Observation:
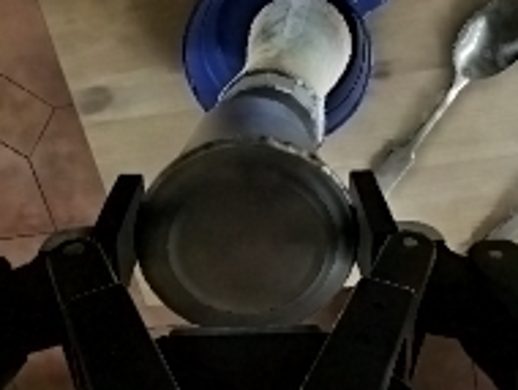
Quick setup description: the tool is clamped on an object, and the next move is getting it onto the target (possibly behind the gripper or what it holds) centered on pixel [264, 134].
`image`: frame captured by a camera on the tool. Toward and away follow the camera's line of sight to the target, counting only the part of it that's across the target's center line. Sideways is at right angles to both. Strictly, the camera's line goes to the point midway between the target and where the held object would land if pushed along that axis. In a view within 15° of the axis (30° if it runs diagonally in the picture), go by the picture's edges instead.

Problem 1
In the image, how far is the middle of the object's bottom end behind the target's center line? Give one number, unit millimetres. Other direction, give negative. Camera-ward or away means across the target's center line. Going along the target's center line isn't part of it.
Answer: 7
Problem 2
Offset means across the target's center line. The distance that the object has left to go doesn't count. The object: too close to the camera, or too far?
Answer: Too far
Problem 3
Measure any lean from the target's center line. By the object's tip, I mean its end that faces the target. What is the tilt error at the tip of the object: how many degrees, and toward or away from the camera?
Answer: 5° away from the camera
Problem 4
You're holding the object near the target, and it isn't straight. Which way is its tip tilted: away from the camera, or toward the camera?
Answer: away
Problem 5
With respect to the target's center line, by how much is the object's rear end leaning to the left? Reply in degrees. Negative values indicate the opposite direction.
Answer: -9
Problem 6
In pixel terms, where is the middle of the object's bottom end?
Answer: [250, 154]
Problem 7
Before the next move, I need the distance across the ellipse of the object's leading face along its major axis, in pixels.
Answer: 123 px
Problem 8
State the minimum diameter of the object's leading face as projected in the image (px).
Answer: 112 px
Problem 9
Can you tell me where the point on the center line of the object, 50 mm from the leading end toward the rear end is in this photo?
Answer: [248, 222]
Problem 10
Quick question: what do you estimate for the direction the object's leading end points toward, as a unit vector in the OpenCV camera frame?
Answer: [-0.05, -0.30, 0.95]
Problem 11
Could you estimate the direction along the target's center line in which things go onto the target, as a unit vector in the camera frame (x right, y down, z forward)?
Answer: [0.12, -0.33, 0.94]
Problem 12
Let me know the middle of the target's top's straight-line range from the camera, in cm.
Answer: 22.0 cm
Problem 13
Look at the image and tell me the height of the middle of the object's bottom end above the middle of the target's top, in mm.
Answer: 8 mm
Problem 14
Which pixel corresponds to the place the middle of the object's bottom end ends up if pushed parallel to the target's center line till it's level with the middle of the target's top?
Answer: [253, 145]
